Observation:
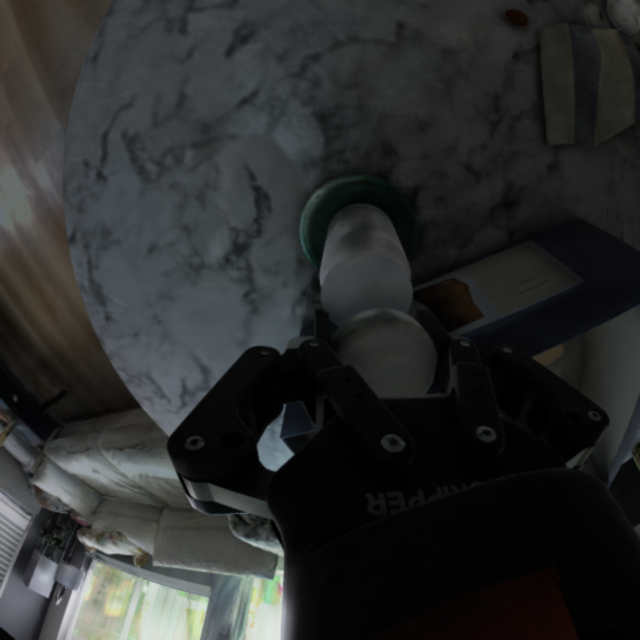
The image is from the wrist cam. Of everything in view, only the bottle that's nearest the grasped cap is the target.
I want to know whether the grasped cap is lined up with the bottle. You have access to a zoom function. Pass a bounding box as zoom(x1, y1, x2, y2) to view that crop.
zoom(280, 170, 510, 400)
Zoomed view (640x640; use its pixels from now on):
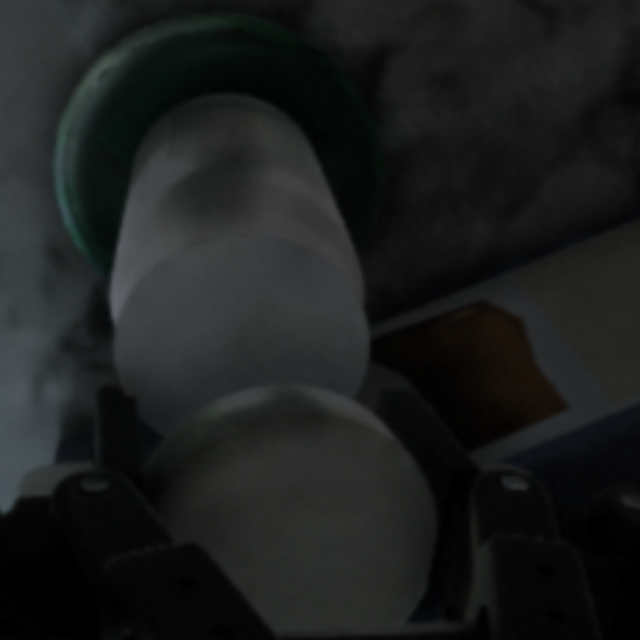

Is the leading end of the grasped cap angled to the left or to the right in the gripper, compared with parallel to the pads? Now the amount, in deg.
0°

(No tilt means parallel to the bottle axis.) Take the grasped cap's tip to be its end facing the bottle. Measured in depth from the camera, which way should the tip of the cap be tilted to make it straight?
Toward the camera

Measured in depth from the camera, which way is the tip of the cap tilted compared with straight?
Away from the camera

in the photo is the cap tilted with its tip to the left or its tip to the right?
left

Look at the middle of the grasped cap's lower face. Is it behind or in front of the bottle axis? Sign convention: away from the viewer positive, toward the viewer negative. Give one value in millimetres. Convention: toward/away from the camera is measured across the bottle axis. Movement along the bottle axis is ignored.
24

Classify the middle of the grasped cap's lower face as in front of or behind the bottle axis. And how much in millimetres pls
24 mm behind
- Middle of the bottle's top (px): [242, 354]
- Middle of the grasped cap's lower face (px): [274, 523]
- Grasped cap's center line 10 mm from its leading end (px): [286, 553]
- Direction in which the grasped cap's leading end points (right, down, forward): [-0.03, -0.35, 0.93]
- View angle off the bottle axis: 30°
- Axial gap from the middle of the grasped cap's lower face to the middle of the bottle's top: 16 mm
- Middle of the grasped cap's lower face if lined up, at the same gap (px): [247, 408]
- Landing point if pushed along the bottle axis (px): [269, 465]
